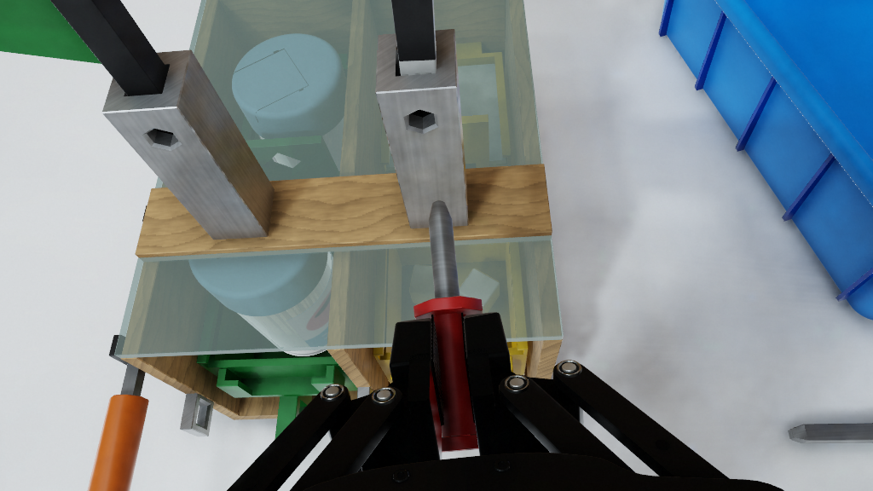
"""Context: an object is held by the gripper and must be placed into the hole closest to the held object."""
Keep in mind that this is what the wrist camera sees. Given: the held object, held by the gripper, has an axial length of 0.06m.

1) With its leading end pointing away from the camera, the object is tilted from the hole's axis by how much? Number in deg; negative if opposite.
-7.8

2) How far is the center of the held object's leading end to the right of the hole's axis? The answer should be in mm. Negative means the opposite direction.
4

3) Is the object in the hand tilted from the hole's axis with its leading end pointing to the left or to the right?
left

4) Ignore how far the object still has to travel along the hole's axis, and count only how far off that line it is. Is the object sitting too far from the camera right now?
Yes

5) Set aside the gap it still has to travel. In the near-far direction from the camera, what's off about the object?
It's too far from the camera.

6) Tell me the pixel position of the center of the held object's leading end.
[438, 202]

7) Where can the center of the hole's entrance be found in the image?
[421, 121]

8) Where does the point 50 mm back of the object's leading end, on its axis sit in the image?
[457, 403]

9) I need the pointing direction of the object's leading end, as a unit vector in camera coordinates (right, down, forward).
[-0.08, -0.94, 0.34]

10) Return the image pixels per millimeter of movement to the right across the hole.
3.8

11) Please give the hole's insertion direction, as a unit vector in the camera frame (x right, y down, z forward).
[-0.01, -0.88, 0.47]

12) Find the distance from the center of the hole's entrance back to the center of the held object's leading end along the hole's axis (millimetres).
20 mm

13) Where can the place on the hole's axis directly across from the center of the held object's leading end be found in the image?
[421, 187]

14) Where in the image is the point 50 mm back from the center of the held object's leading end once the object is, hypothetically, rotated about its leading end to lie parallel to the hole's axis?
[442, 399]

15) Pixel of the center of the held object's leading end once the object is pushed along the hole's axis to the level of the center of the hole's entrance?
[437, 138]
